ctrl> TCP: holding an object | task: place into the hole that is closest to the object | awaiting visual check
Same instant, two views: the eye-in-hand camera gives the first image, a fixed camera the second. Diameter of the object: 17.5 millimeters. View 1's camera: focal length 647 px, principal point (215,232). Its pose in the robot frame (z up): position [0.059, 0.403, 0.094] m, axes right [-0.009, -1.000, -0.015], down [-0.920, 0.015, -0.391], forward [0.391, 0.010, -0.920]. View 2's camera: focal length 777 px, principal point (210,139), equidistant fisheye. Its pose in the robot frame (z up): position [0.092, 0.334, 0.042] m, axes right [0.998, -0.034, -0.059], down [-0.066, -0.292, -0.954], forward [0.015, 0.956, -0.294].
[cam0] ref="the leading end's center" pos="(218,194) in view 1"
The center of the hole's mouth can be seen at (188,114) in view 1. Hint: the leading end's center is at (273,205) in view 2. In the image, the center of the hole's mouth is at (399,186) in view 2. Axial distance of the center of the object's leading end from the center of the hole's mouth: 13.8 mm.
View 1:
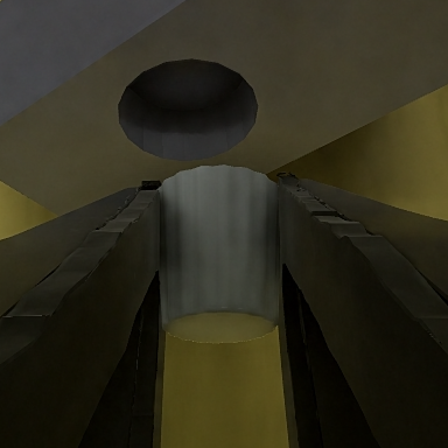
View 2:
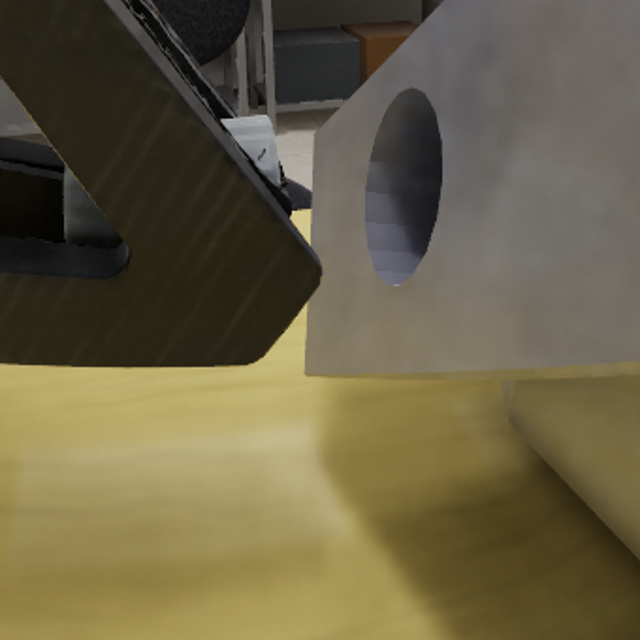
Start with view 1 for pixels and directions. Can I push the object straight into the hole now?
Not yet. Swing the object's rear end 4° to the right and 10° toward the viewer, pivoting on its leading end. Shift the object 3.3 mm to the left and 2.2 mm toward the viewer. Then slide it straight in.
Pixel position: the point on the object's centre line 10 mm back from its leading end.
(218,261)
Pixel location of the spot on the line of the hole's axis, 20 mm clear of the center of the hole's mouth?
(195,223)
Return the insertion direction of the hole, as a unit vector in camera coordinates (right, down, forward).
[-0.07, -0.82, 0.57]
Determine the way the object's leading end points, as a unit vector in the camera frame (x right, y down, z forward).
[-0.01, -0.91, 0.42]
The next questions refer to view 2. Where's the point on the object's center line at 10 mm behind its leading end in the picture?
(169,209)
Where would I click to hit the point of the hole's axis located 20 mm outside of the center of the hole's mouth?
(210,166)
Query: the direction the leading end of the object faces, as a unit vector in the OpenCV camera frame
[1.00, -0.04, 0.03]
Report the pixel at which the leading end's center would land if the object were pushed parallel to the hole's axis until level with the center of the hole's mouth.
(405,217)
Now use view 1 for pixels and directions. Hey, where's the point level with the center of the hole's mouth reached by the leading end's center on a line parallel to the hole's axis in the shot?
(211,123)
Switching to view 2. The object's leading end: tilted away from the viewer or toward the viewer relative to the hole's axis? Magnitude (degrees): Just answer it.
7° toward
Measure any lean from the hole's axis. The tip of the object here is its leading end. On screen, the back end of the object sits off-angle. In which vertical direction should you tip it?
Up
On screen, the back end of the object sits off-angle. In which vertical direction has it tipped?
Down
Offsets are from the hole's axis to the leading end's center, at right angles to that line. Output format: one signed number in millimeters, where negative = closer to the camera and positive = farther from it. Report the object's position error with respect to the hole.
-2.4
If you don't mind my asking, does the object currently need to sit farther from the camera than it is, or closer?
farther
